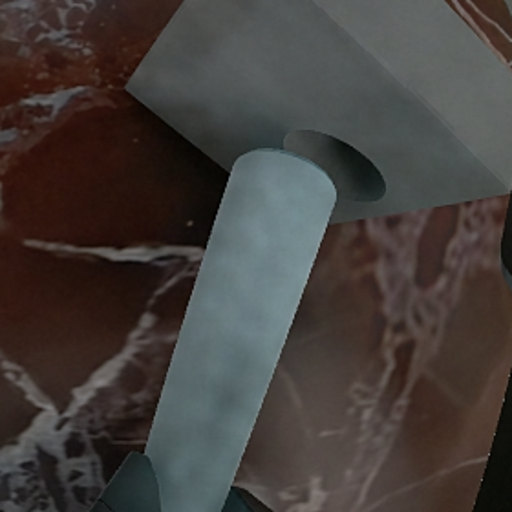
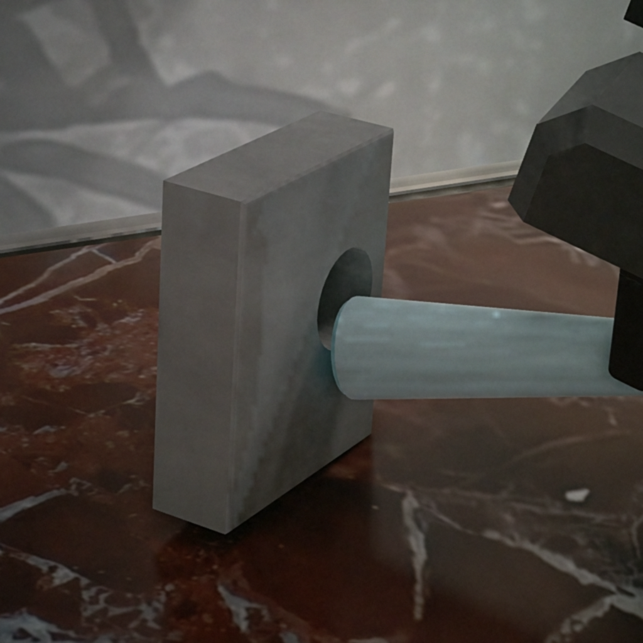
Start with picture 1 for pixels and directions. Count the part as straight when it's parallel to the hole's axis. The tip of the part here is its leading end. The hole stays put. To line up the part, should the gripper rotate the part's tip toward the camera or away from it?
Rotate the tip 8° toward the camera.

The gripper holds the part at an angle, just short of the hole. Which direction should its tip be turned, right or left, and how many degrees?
Right, 11 degrees

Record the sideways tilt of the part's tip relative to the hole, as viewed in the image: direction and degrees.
Left, 11°

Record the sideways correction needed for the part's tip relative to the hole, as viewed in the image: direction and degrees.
Right, 11°

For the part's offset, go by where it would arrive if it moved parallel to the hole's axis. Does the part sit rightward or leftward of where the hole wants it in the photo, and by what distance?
Leftward, 9.2 mm

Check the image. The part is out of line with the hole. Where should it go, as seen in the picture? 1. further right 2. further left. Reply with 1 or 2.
1

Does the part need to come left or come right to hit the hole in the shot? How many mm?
Right, 9.2 mm

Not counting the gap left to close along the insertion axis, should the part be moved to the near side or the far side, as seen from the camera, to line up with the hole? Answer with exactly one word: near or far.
near

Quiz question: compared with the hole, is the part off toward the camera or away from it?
Away from it
